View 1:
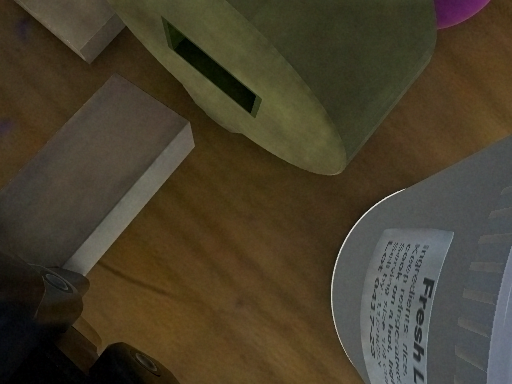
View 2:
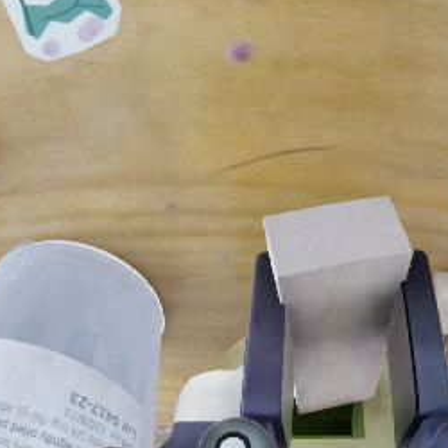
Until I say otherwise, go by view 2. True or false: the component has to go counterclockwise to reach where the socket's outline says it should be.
False.
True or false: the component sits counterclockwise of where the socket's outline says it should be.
True.
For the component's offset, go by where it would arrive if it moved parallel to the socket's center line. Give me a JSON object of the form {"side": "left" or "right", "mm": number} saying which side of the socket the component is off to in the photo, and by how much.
{"side": "right", "mm": 4}
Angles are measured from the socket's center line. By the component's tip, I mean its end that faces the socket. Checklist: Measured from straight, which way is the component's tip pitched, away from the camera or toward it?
The tip is pitched 11° away from the camera.
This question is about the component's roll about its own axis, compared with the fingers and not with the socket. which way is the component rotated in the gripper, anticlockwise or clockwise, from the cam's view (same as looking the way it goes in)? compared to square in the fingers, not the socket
anticlockwise
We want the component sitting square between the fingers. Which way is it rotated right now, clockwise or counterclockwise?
Right now it's rotated counterclockwise, by 13°.
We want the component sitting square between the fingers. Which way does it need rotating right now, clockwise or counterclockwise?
It needs rotating clockwise, by 13°.
